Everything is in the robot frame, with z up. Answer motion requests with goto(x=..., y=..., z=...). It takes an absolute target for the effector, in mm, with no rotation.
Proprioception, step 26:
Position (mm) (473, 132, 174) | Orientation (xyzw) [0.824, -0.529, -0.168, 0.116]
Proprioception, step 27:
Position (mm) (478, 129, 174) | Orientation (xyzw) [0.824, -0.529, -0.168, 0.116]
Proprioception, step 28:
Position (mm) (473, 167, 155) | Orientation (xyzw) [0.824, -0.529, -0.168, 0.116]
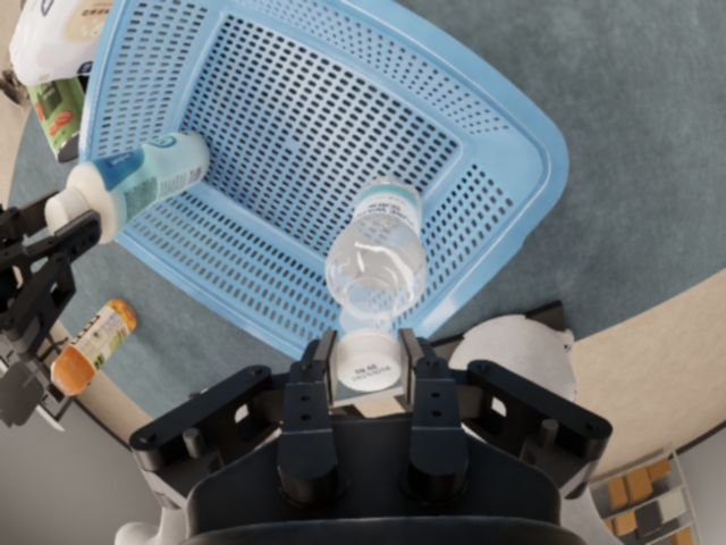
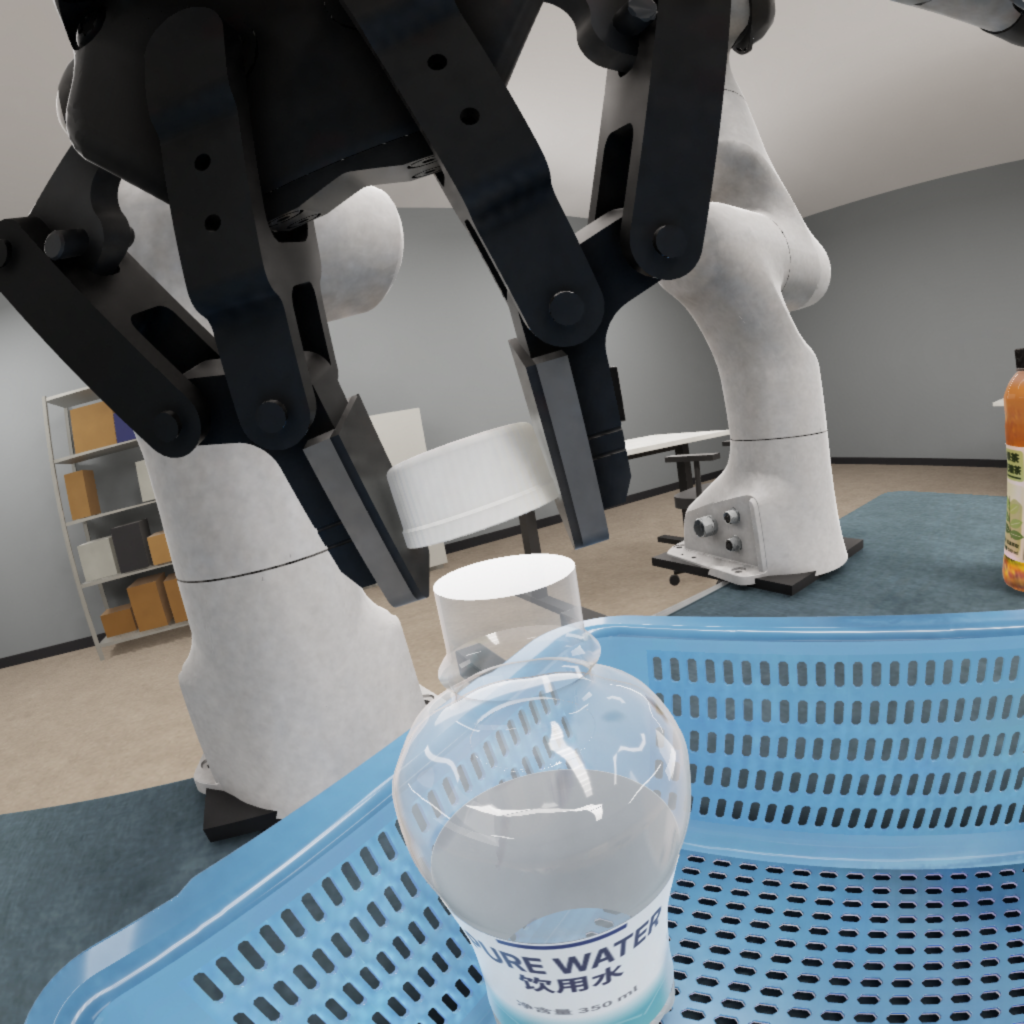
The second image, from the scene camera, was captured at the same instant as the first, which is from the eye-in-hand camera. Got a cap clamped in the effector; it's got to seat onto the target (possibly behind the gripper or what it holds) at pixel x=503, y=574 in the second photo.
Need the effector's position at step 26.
(473, 132, 174)
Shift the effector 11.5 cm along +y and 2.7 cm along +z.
goto(x=473, y=282, z=182)
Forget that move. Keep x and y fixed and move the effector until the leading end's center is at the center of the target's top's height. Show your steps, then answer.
Now at (473, 167, 155)
Move by (0, 0, -8)
x: 473 + 0 = 473
y: 167 + 0 = 167
z: 155 - 8 = 147
Final answer: goto(x=473, y=167, z=147)
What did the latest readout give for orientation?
[0.824, -0.529, -0.168, 0.116]
